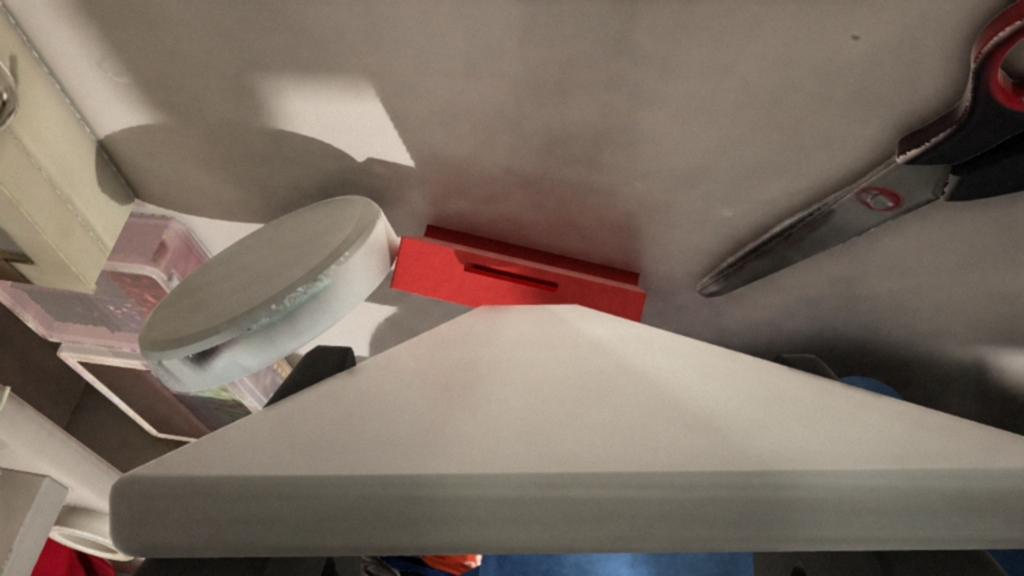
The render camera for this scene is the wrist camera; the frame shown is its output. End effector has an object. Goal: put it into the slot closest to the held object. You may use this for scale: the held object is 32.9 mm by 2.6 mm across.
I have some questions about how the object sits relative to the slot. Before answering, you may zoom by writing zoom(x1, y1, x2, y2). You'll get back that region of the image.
zoom(410, 190, 650, 430)
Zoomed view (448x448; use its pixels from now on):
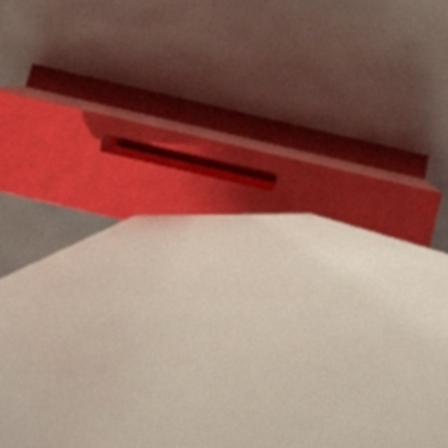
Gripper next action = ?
Swing the object's back end 3 degrees to the left and 3 degrees toward the bottom of the picture, pivoting on its leading end. Roll it 14 degrees clockwise, as seen from its back end. Move the object 7.1 mm to the left and 10.1 mm toward the top of the picture. Then slide it straight in.
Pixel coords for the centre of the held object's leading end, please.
x=223, y=221
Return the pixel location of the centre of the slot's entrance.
x=188, y=162
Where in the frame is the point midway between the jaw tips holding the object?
x=281, y=394
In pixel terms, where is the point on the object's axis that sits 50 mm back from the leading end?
x=226, y=228
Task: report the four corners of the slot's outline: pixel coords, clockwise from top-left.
x=102, y=133, x=277, y=174, x=273, y=192, x=98, y=151
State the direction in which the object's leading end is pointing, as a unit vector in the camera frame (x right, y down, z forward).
[0.01, 0.00, 1.00]
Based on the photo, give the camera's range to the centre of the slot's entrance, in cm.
35.6 cm
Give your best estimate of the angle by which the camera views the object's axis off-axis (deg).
1 degree
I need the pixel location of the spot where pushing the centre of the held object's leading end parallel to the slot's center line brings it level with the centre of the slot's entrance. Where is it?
x=226, y=217
